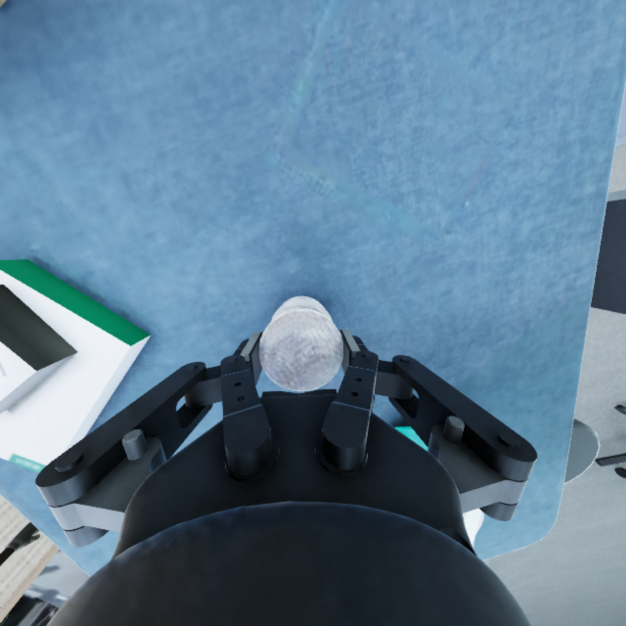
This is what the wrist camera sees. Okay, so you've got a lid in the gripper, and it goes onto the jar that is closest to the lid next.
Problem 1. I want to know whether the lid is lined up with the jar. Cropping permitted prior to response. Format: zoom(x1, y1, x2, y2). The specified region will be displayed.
zoom(240, 260, 390, 410)
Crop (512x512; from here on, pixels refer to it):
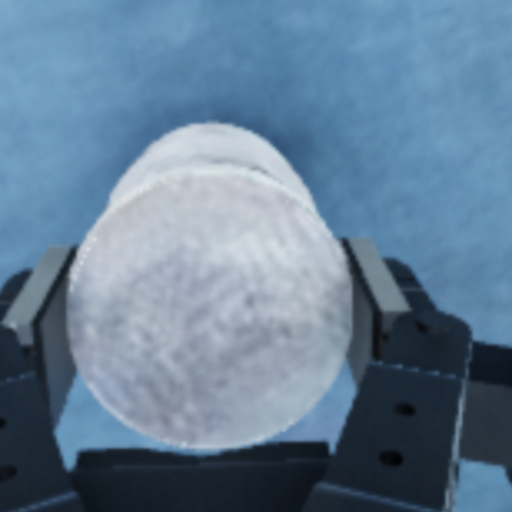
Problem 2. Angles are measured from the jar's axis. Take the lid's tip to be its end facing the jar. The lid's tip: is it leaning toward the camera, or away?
away
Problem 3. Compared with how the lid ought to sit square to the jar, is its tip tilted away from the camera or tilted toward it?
Away from the camera
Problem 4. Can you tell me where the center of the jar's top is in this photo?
(211, 255)
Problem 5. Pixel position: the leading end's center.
(211, 296)
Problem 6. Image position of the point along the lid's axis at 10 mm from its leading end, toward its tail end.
(210, 314)
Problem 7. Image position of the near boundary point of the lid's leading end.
(214, 162)
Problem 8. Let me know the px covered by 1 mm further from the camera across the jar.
3.9
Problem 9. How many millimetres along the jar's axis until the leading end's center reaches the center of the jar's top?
21.4 mm
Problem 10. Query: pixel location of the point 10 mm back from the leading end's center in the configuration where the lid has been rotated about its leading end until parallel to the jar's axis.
(211, 320)
